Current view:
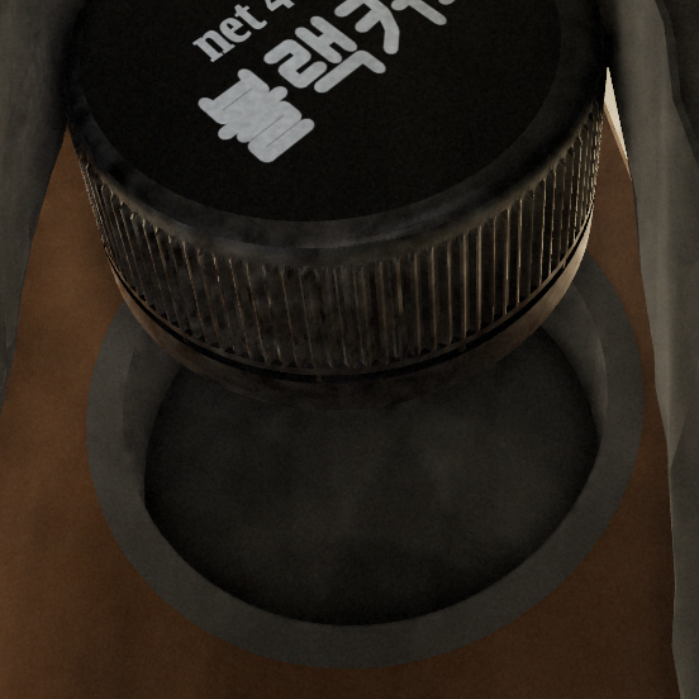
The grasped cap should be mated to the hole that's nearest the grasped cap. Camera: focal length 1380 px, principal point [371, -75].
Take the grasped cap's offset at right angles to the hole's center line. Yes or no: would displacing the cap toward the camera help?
Yes
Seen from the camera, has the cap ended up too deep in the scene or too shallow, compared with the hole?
Too deep
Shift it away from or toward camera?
Toward
